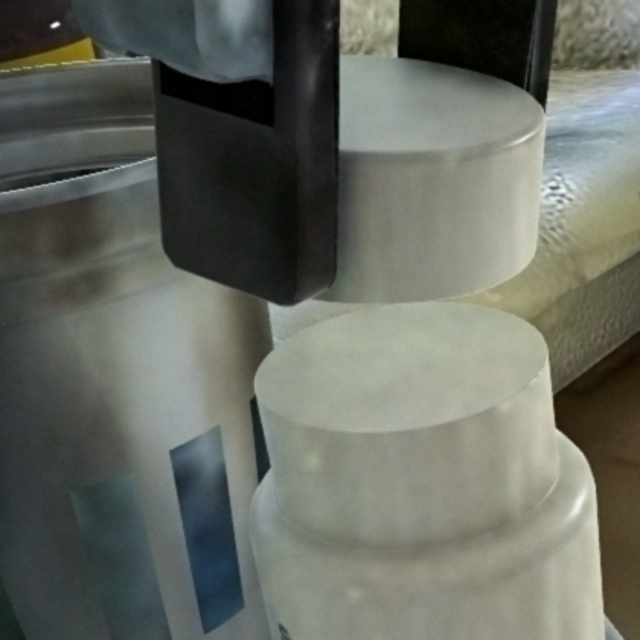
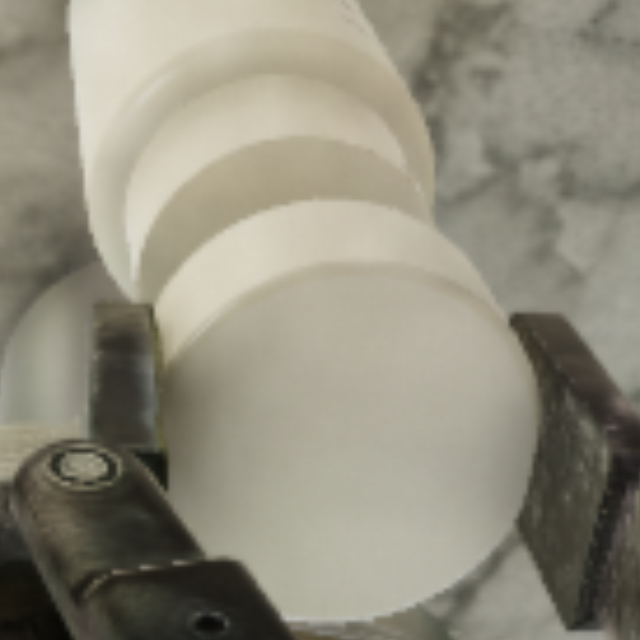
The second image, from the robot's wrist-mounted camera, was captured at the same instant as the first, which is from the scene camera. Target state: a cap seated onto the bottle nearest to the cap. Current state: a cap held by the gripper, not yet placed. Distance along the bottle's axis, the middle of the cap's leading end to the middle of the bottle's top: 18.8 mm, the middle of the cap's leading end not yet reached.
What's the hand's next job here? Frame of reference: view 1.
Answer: Tilt the cap's back end 9° left and 3° to the far side, pivoting on its leading end. Shift the cap 2 mm right and 1 mm to the near side. Then guide it straight on.
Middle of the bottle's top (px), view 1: (400, 359)
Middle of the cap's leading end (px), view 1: (364, 233)
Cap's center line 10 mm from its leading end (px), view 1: (366, 162)
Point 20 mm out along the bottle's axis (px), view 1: (382, 225)
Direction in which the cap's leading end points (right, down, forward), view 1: [-0.06, 0.88, 0.47]
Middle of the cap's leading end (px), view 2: (323, 379)
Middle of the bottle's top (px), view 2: (292, 279)
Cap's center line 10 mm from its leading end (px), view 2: (336, 418)
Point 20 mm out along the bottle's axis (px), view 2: (320, 368)
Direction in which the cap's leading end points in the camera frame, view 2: [-0.01, -0.35, 0.94]
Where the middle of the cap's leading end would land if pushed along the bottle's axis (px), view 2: (296, 295)
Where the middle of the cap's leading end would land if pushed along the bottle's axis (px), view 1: (382, 359)
